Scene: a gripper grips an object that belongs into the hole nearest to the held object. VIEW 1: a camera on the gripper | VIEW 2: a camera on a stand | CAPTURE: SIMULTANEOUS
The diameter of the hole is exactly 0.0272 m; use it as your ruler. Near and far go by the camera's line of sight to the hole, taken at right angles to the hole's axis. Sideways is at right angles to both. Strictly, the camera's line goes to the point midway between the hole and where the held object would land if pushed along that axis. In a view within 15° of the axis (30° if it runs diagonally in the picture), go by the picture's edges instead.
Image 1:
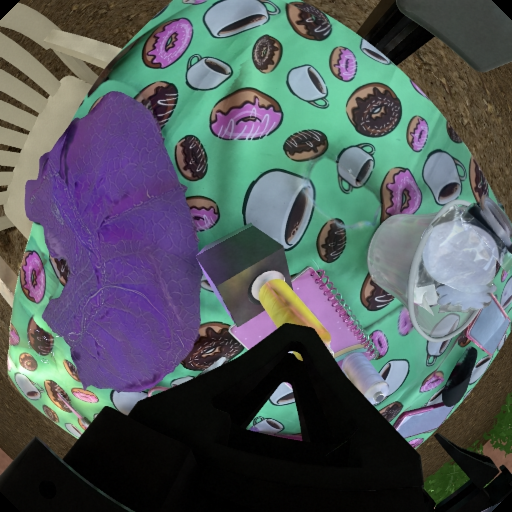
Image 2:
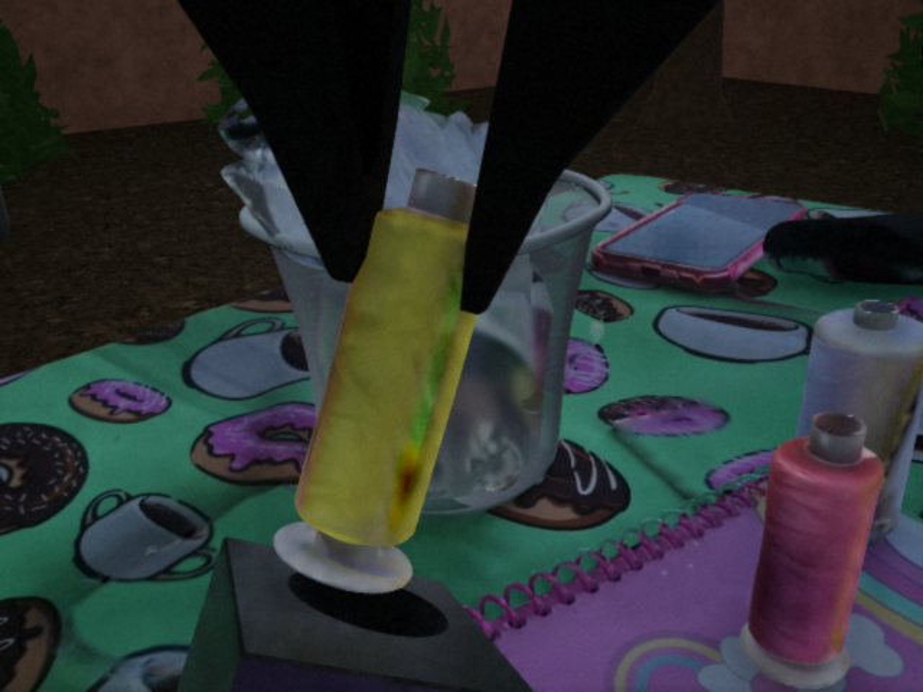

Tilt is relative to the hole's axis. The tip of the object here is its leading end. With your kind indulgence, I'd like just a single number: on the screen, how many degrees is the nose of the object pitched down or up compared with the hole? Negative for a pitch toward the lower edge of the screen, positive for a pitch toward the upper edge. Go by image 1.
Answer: +6°
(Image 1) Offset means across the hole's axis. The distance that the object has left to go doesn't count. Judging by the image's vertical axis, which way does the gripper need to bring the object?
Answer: Down
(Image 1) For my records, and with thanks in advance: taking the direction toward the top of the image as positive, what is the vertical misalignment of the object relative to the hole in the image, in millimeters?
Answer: +2.2 mm
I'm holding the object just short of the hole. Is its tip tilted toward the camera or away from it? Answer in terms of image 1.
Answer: Away from the camera.
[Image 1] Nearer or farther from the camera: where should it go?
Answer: farther
